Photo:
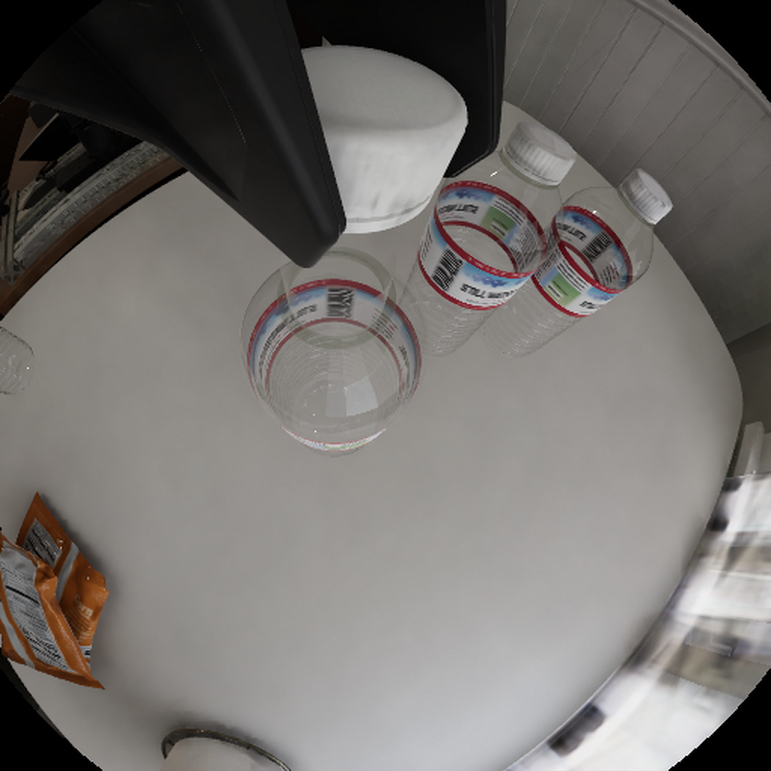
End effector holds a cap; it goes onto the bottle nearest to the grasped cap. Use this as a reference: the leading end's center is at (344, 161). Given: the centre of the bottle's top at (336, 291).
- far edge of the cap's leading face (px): (348, 114)
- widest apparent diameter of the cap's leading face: 186 px
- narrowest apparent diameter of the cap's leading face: 118 px
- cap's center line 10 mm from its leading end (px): (354, 109)
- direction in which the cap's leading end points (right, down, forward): [-0.21, 0.19, 0.96]
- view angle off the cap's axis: 49.7°
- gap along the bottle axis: 38.4 mm
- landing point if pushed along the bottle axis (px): (337, 291)
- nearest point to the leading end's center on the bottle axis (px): (342, 162)

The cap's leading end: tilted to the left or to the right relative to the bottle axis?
left

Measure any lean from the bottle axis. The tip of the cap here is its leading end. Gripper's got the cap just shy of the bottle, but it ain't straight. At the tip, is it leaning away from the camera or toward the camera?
Away

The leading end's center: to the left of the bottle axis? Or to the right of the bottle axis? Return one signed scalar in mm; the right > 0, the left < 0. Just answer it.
+0.2
